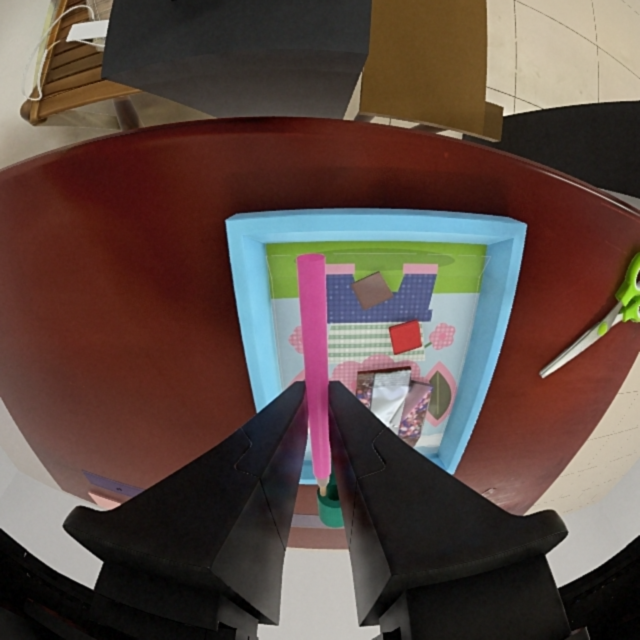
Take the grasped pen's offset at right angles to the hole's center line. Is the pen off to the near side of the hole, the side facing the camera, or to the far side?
near
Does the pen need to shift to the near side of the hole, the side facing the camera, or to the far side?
far
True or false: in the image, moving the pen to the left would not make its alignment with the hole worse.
False
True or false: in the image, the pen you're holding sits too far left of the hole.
True
